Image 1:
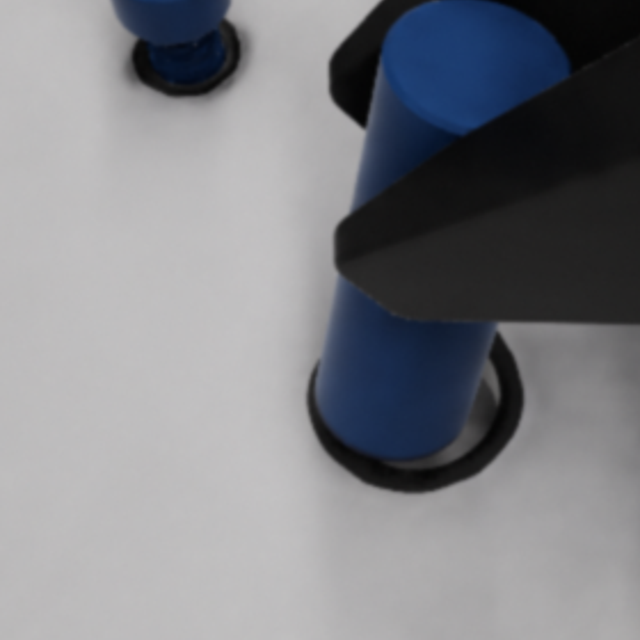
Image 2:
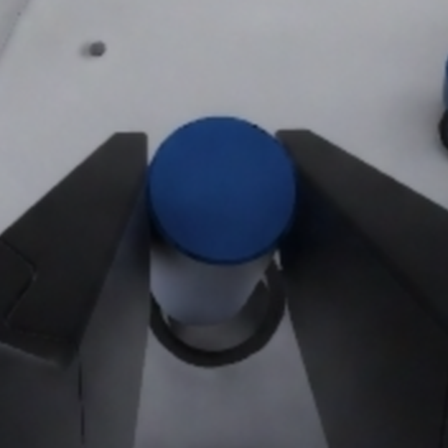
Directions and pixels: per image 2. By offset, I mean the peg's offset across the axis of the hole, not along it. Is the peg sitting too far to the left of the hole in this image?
Yes
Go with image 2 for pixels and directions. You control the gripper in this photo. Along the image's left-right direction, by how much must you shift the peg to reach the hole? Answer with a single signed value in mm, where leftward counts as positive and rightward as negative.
-1 mm
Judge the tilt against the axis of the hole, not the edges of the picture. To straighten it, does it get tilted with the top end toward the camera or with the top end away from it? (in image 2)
Top away
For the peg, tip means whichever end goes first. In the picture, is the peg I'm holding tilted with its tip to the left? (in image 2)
Yes
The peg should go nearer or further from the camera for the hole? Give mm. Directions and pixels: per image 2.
Nearer, 3 mm.
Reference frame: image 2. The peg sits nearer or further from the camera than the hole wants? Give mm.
Further, 3 mm.
